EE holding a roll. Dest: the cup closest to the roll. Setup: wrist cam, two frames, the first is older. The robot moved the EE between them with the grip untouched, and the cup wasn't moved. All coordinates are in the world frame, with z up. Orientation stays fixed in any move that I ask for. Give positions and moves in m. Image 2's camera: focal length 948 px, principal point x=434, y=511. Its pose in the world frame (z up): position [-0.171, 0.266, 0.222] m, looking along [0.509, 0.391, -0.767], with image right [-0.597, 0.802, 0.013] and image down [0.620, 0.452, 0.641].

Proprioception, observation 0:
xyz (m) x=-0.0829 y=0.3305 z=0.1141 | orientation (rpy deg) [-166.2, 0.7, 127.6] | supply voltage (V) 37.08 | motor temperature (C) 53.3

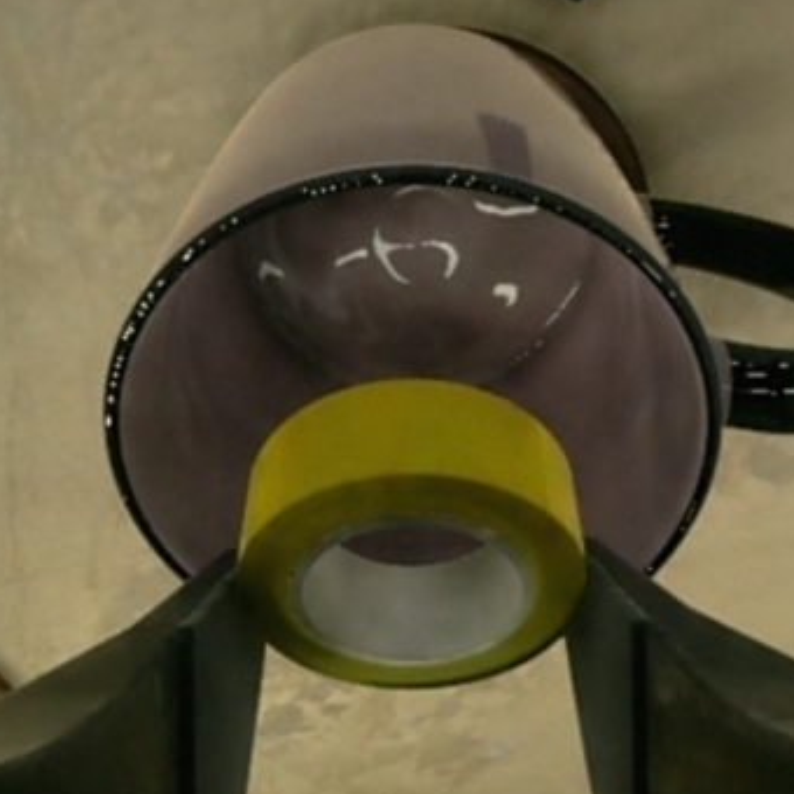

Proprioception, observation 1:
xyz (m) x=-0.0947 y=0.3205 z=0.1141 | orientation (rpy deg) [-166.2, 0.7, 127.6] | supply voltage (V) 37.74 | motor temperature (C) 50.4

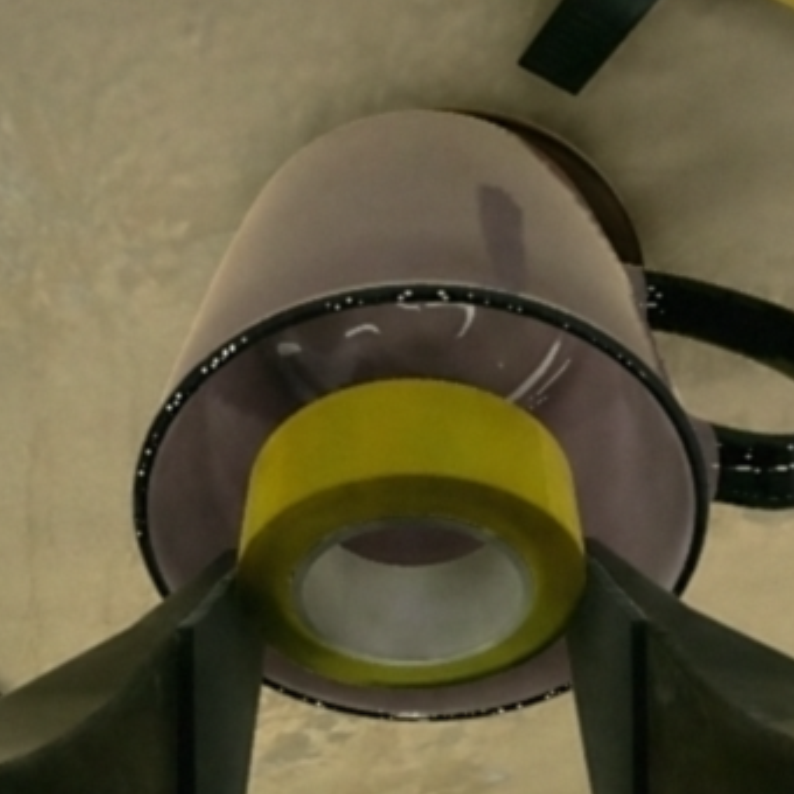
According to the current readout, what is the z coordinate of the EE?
0.1141
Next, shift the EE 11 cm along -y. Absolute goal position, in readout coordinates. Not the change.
x=-0.0947 y=0.2105 z=0.1141
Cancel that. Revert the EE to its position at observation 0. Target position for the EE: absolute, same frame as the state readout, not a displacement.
x=-0.0829 y=0.3305 z=0.1141
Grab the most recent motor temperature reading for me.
50.4 C
